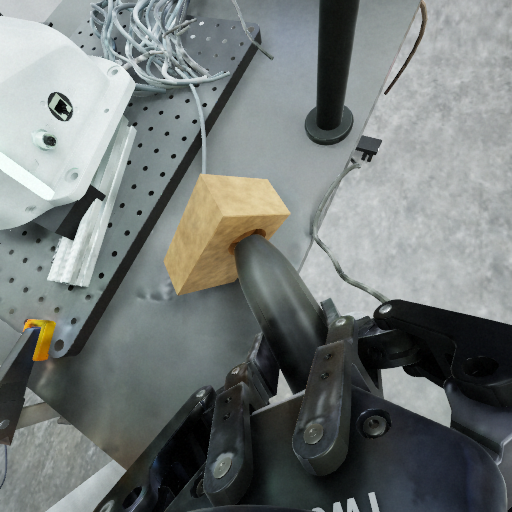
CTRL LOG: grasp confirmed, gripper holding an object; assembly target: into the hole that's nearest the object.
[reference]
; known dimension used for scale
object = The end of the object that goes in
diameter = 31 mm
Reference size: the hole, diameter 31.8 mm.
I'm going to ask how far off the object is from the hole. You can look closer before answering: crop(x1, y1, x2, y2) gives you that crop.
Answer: crop(190, 230, 370, 410)
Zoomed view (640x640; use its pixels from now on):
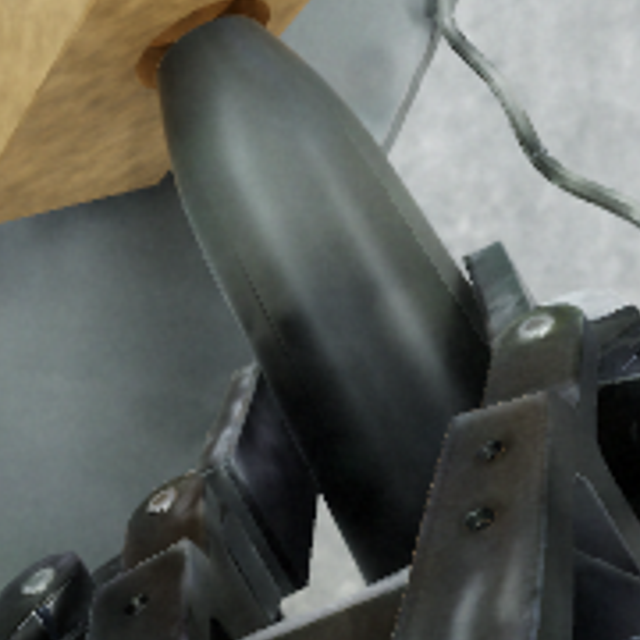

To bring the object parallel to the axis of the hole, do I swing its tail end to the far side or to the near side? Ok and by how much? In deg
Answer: 8 degrees to the far side

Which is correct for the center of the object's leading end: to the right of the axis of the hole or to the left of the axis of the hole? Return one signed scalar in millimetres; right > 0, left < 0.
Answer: -0.2

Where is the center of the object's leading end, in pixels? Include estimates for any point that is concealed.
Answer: [208, 53]

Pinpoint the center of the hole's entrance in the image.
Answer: [204, 44]

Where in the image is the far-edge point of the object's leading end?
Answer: [223, 79]

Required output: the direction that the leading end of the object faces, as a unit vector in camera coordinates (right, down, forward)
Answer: [-0.43, -0.76, 0.49]

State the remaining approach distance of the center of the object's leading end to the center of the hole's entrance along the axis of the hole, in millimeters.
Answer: 2.5 mm

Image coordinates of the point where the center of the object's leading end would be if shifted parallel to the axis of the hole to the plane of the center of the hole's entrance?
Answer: [202, 44]

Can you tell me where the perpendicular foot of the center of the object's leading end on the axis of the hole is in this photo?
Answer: [209, 54]
